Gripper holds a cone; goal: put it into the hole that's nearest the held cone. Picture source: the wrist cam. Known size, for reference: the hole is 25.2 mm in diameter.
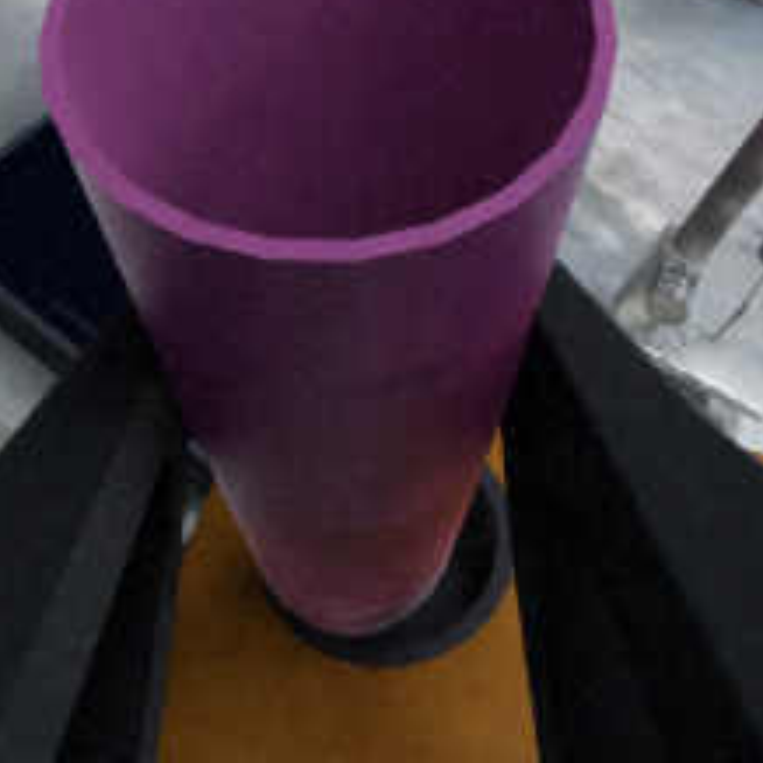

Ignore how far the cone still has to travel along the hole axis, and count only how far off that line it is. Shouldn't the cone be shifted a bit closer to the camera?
No
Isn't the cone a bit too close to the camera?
Yes
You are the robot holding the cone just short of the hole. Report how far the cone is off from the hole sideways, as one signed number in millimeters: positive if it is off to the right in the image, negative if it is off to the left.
-3.7 mm
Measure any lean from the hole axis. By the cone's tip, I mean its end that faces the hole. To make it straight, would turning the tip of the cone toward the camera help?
Yes
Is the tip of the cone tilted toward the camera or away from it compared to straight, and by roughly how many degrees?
Away from the camera, 9°
